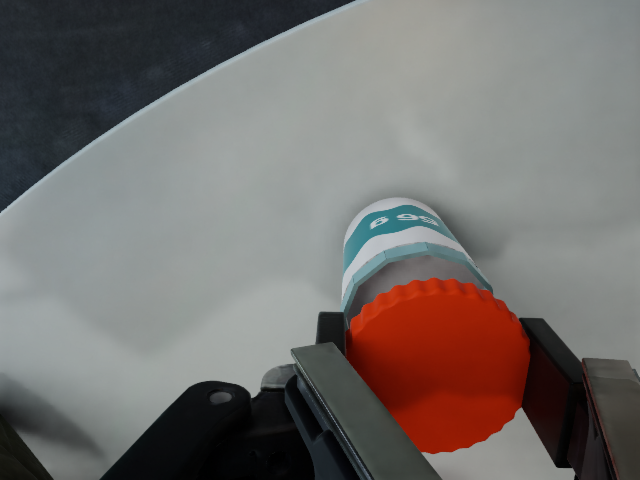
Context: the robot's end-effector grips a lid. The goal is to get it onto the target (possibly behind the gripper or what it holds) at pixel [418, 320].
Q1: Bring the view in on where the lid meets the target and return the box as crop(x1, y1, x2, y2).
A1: crop(280, 160, 600, 480)
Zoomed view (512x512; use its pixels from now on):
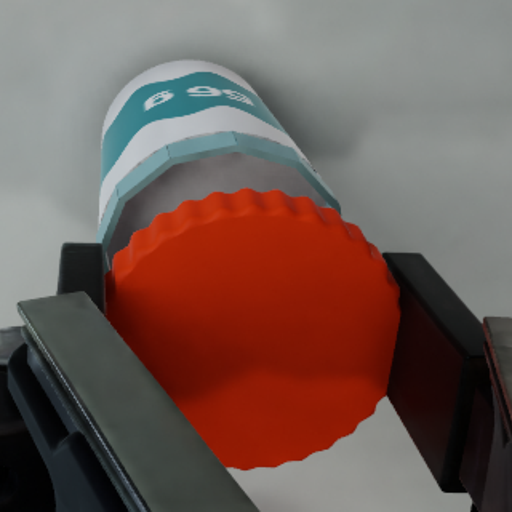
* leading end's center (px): x=242, y=322
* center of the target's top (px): x=222, y=257
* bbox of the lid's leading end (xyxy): [92, 186, 394, 443]
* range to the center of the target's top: 17.9 cm
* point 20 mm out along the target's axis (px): x=243, y=323
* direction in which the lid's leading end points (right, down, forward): [0.02, -0.37, 0.93]
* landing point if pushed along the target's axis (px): x=227, y=275

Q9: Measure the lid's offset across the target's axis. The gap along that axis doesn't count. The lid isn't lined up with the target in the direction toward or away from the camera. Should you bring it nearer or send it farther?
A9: Nearer

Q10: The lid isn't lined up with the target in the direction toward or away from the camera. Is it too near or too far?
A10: Too far

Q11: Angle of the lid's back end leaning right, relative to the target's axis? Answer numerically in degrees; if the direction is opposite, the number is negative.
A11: -1

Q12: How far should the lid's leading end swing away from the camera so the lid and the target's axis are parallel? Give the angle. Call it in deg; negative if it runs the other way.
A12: -4

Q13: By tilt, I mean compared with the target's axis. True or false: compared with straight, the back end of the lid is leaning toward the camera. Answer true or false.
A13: true
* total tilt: 4°
